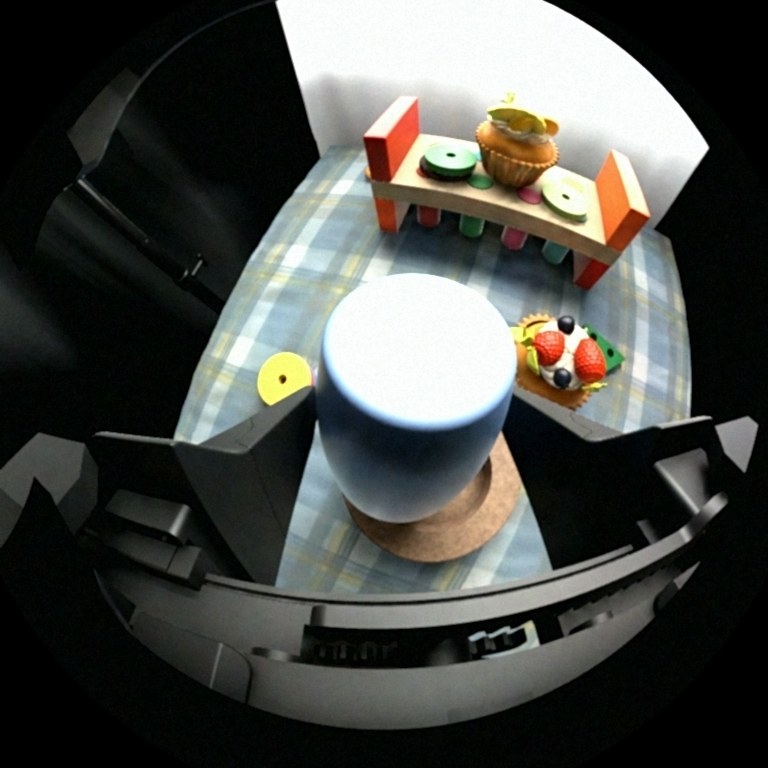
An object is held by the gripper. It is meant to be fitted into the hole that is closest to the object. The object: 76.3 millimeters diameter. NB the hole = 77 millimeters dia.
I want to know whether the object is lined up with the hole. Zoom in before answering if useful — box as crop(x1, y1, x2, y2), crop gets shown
crop(220, 280, 620, 680)
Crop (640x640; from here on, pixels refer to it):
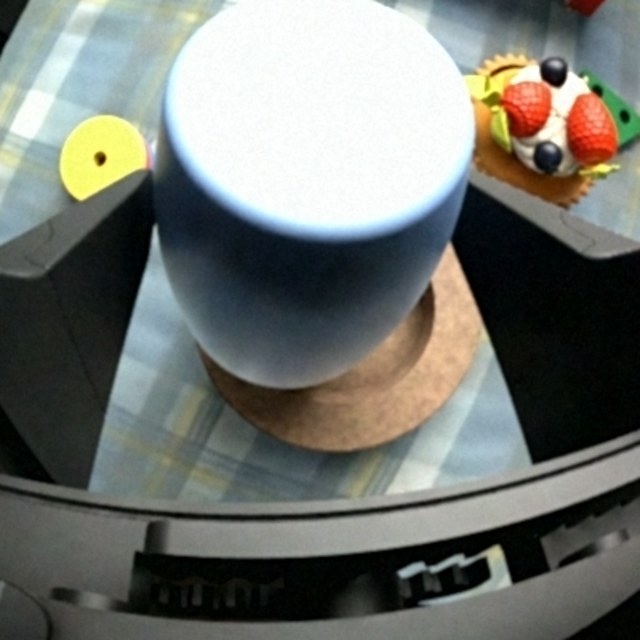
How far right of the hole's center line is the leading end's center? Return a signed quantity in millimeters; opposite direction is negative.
-20
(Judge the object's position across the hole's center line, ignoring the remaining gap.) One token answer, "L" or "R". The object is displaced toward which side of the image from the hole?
L
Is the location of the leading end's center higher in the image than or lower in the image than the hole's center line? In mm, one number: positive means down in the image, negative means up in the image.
-12
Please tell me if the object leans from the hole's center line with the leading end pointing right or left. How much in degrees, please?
left, 6.3°
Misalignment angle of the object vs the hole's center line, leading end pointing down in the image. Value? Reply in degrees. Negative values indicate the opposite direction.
+17.0
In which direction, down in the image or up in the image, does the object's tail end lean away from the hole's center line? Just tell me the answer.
up
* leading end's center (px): (287, 281)
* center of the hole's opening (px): (340, 310)
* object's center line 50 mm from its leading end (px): (298, 225)
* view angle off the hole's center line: 5.0°
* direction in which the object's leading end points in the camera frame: [-0.01, 0.51, 0.86]
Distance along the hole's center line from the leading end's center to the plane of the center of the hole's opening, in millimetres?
Unclear from nearly end-on: about 12 to 32 mm. A side view would help.
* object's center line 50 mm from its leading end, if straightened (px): (277, 282)
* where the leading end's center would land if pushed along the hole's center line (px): (290, 281)
